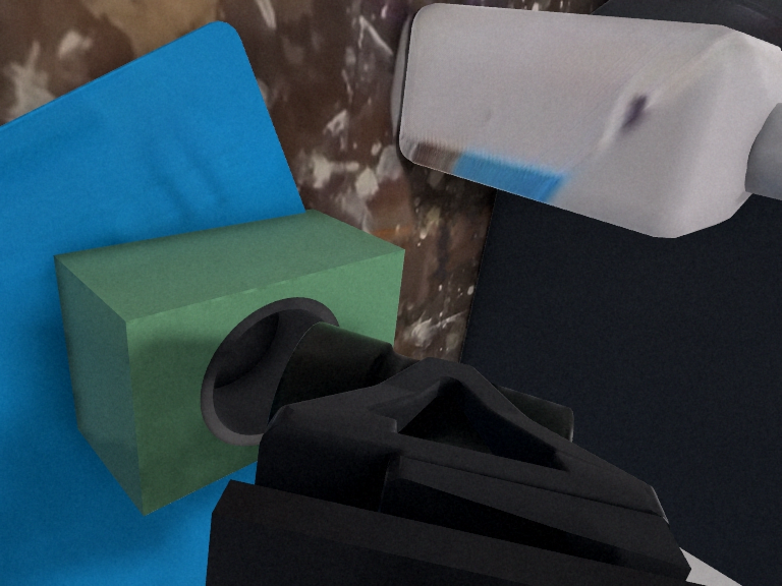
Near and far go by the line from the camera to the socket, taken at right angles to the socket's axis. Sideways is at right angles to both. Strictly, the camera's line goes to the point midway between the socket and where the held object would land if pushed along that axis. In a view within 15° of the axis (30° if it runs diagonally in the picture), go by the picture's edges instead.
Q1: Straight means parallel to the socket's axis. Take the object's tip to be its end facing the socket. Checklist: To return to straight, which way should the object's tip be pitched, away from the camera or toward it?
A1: The tip should be pitched 24.2° away from the camera.
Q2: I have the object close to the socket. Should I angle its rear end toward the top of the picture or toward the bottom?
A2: Bottom
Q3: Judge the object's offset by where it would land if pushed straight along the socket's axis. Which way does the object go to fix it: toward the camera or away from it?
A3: Away from the camera, 3.7 mm.
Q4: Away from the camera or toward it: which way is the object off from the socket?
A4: toward
